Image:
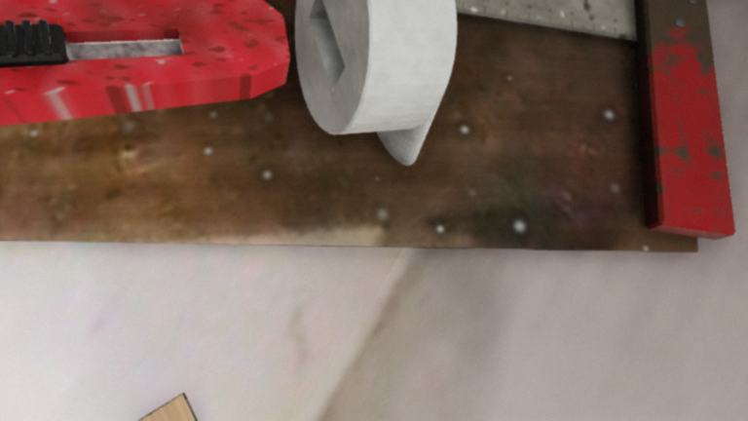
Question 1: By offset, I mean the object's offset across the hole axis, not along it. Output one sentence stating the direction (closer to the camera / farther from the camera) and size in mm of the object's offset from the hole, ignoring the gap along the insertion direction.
The object is 2 mm farther from the camera.
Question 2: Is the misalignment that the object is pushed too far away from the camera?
Yes
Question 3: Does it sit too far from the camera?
Yes.
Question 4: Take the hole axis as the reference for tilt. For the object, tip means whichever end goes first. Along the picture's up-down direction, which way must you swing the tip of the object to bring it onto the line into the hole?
Downward
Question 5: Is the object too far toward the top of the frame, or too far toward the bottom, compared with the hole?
Too far toward the bottom
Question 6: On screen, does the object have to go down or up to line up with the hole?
Up
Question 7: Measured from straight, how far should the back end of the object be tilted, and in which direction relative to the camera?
3°, toward the camera
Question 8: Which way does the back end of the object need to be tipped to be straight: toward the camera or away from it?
The back end needs to be tipped toward the camera.
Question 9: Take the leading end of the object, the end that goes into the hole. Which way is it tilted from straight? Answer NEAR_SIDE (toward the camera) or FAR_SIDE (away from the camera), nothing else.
NEAR_SIDE
